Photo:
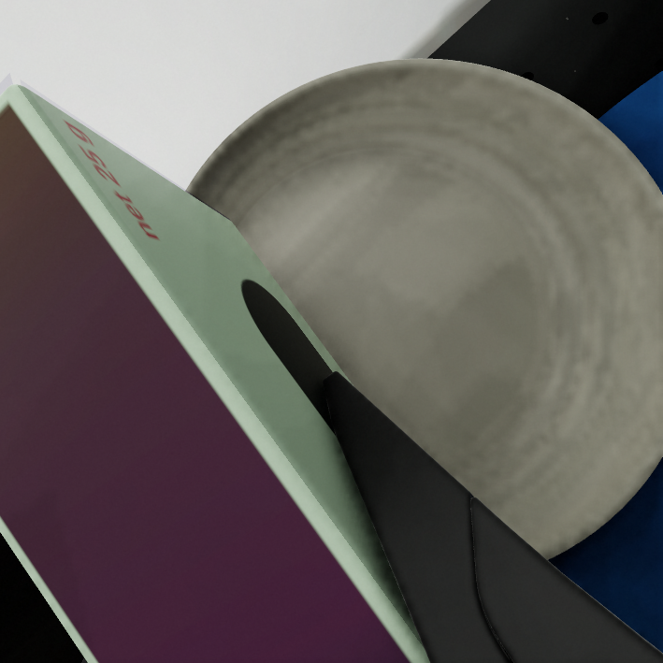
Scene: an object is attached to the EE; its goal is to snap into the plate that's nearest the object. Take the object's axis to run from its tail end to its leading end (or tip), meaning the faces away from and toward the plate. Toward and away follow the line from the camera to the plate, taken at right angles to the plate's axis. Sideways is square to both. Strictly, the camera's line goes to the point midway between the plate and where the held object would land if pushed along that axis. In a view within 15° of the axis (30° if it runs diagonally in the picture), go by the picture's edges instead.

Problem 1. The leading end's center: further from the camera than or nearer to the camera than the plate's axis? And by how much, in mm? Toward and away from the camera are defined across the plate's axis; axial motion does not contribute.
further, 24 mm
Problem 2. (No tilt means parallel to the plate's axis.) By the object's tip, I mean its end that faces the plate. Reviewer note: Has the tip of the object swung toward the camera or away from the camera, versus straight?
The tip has swung 9° away from the camera.
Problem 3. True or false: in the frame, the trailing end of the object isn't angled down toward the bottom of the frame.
False
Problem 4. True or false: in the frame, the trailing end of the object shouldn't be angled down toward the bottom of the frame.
True
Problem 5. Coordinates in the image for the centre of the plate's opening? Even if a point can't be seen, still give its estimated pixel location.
(339, 309)
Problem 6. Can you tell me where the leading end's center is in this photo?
(289, 387)
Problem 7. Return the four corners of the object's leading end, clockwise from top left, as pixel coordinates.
(153, 285), (231, 219), (438, 499), (346, 553)
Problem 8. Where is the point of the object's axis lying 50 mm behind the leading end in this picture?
(233, 499)
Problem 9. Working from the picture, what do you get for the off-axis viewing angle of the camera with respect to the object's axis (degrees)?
23°
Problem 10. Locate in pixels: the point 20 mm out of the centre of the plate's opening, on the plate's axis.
(327, 308)
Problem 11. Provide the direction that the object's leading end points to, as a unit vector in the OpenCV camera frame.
[0.12, -0.05, 0.99]
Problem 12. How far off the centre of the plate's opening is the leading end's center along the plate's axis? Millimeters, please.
Unclear from nearly end-on: roughly 9 to 21 mm. A side view would settle it.
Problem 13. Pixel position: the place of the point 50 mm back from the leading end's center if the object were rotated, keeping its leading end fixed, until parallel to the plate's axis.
(179, 462)
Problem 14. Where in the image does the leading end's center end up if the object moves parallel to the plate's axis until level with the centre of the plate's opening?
(305, 376)
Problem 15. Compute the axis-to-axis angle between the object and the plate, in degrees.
13°
